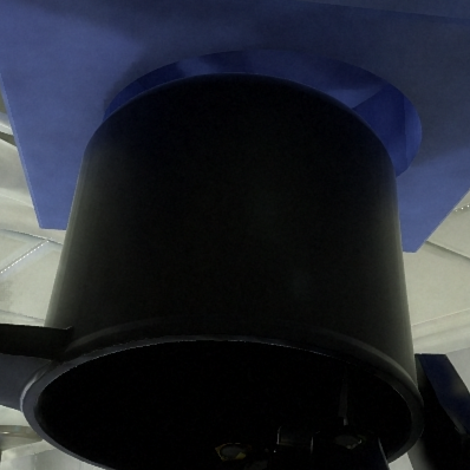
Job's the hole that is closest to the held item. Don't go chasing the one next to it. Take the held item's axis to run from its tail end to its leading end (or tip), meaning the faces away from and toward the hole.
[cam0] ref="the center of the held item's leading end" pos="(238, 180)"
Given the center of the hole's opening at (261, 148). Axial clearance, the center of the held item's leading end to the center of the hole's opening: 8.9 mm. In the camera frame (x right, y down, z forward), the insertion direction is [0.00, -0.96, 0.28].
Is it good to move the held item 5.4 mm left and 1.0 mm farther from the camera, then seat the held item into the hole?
Not yet. That move goes the wrong way. Swing the held item's tail end 13° farther from the camera, pivoting on its leading end. Move the held item 5.4 mm right and 1.0 mm farther from the camera. Then push it straight in.
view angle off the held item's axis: 50°
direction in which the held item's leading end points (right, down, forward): [0.01, -0.88, 0.48]
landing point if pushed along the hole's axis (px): (239, 145)
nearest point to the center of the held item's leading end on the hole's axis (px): (261, 182)
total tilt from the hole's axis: 13°
